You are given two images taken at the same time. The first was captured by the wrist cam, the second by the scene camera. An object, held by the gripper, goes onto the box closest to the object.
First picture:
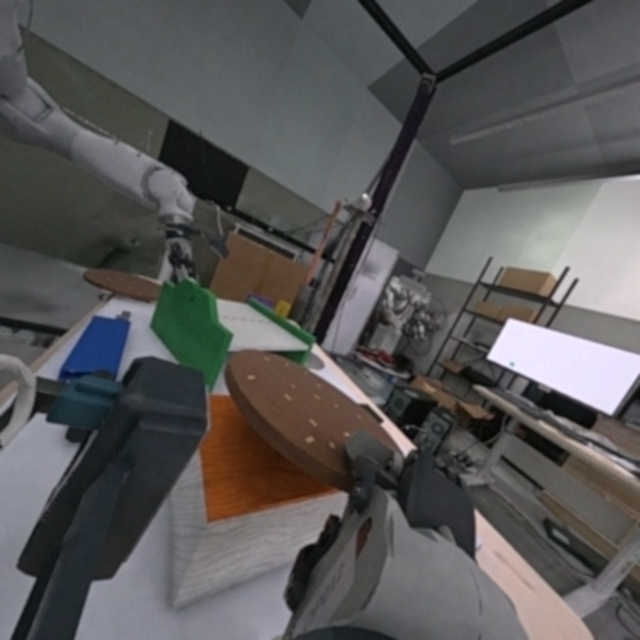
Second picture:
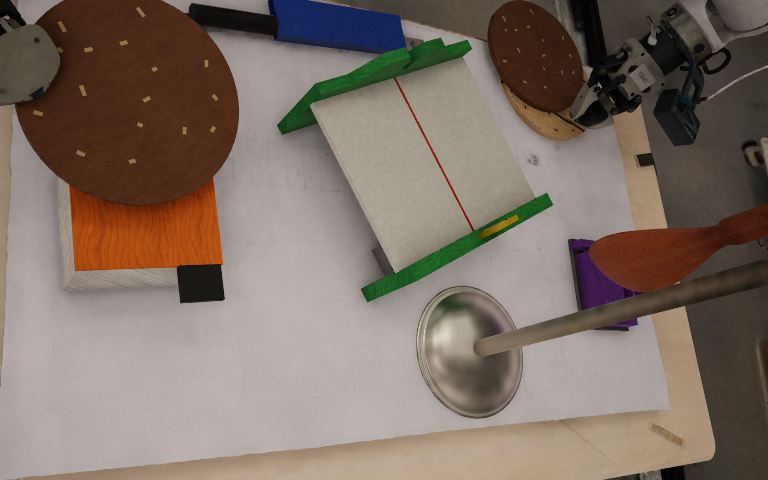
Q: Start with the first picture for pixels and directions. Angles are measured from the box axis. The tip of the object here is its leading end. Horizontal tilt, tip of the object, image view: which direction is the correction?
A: Right
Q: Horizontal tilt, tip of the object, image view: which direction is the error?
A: Left
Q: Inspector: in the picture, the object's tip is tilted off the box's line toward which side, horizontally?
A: Left
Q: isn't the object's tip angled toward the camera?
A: yes
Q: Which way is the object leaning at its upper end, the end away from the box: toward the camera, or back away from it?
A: Back away from it
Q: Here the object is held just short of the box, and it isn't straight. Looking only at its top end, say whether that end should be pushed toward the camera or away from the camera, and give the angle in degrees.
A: Toward the camera, 9°
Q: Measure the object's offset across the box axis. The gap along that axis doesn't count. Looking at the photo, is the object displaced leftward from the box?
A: Yes
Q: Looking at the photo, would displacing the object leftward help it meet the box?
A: No
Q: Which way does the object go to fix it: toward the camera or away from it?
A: Away from the camera, 25.4 mm.
